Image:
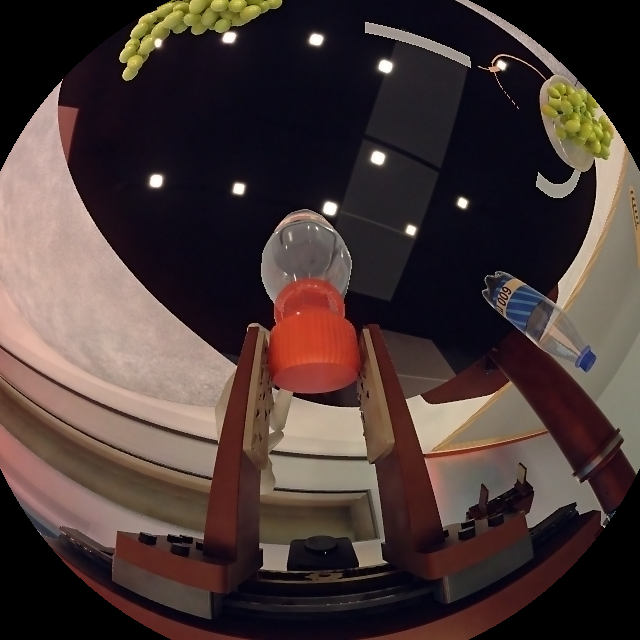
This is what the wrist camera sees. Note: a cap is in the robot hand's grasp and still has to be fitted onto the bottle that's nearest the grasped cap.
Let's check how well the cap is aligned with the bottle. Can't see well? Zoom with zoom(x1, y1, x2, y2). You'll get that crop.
zoom(240, 250, 400, 410)
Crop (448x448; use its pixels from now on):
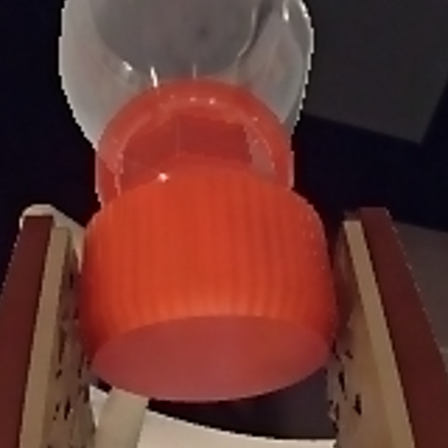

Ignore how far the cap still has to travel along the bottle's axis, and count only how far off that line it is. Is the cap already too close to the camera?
Yes

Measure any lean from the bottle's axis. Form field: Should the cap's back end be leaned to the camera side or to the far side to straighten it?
The back end should be leaned 24.5° to the camera side.

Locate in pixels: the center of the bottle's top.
(199, 231)

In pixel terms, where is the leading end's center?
(203, 246)

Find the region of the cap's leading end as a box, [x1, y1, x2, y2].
[83, 173, 323, 300]

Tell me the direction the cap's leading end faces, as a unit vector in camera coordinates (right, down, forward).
[-0.07, -0.81, 0.58]

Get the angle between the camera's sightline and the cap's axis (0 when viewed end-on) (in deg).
58.9 degrees

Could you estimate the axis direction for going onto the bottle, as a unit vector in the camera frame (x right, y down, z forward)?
[-0.07, -0.50, 0.86]

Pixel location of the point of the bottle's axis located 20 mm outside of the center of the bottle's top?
(206, 327)

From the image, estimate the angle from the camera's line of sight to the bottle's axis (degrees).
33.1 degrees

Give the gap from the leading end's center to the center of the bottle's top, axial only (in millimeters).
8 mm

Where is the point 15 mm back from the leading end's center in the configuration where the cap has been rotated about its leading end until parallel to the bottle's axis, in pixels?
(210, 324)

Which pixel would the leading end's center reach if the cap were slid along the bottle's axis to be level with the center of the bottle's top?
(200, 214)
